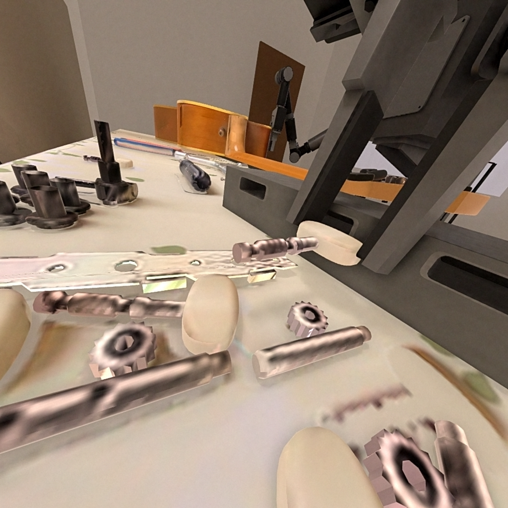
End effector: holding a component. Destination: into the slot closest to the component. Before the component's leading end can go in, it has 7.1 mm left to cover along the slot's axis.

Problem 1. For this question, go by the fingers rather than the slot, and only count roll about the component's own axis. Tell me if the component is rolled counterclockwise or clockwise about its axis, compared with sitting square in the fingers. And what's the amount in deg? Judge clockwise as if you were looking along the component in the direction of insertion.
2° counterclockwise
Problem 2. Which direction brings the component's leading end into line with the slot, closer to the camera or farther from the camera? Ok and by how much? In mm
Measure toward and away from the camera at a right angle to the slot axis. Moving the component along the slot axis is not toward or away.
9.2 mm farther
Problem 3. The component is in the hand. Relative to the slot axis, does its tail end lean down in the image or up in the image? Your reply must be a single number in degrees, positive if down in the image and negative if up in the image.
-3
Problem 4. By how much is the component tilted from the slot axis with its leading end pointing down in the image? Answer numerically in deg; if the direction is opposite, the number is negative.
3
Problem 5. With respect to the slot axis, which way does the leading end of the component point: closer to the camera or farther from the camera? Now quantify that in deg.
5° closer
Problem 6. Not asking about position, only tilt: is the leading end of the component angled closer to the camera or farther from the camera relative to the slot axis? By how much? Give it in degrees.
5° closer
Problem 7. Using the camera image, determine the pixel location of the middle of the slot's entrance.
(323,218)
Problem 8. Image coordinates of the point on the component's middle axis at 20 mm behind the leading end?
(300,244)
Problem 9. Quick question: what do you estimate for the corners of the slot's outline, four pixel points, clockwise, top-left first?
(303,200), (355,220), (346,239), (298,216)
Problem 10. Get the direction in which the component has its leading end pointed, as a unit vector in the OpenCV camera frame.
[0.84, -0.13, 0.53]
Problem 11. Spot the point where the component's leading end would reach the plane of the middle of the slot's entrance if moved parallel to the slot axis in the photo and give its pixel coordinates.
(348,236)
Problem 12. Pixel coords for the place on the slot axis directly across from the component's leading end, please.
(313,219)
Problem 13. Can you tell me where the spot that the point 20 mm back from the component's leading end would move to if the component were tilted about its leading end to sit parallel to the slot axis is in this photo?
(305,247)
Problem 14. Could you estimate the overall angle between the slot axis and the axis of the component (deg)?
6
